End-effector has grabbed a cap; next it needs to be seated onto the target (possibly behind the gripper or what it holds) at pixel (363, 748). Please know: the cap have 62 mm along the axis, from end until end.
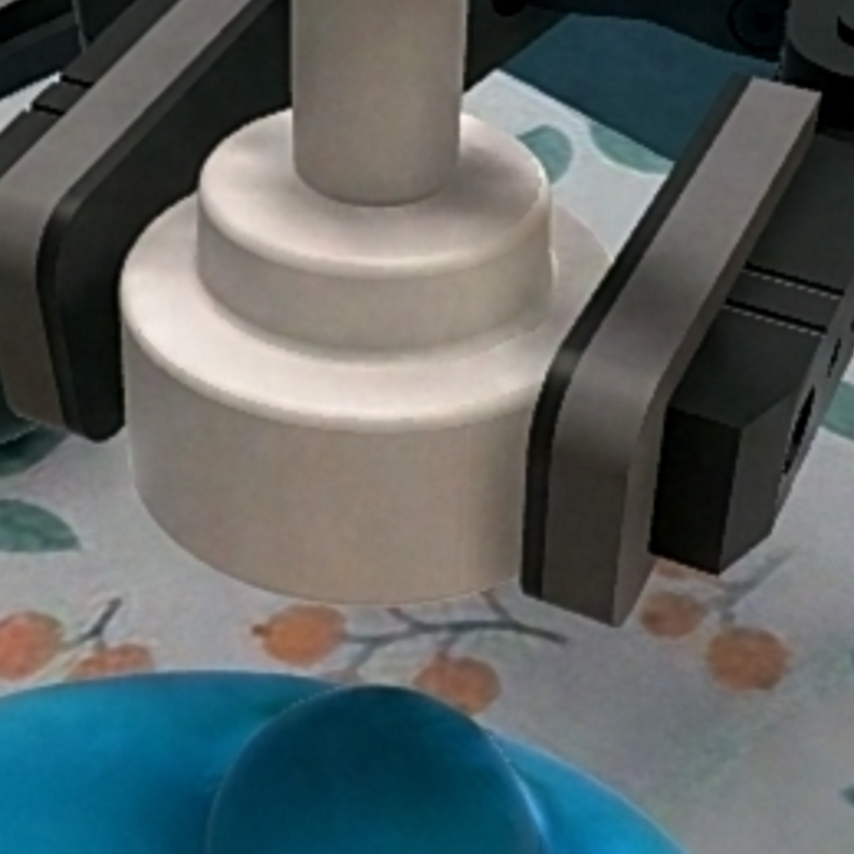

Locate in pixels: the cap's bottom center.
(368, 454)
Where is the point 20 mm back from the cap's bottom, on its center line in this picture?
(373, 225)
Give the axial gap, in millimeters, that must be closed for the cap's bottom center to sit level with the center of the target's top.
31.4 mm
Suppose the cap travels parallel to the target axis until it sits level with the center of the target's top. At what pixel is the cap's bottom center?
(383, 715)
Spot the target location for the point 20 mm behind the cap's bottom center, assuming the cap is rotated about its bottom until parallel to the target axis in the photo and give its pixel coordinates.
(355, 242)
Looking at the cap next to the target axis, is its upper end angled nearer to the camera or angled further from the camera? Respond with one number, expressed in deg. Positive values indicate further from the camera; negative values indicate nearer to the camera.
6
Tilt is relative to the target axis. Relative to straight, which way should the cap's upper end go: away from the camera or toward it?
Its upper end should go toward the camera.
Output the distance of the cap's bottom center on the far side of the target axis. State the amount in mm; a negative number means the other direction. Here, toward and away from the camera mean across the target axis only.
3.5
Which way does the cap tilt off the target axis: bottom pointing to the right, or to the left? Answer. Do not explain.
left
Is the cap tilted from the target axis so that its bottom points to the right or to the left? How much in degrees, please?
left, 4 degrees
